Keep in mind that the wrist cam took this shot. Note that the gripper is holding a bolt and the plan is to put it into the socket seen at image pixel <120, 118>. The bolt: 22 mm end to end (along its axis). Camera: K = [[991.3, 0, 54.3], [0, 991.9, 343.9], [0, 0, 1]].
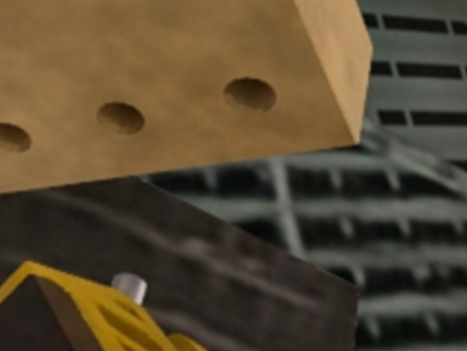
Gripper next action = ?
Swing the bolt's tail end 3 degrees right and 3 degrees away from the camera, pivoting on its leading end. Shift the bolt 0.0079 m left and 0.0080 m toward the camera. Then push it straight in.
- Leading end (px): (129, 282)
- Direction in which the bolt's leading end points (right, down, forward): [0.29, -0.84, 0.46]
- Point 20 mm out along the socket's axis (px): (91, 223)
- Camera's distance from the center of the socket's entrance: 16.0 cm
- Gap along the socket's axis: 0.0236 m
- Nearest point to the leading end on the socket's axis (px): (85, 243)
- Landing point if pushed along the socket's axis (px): (160, 160)
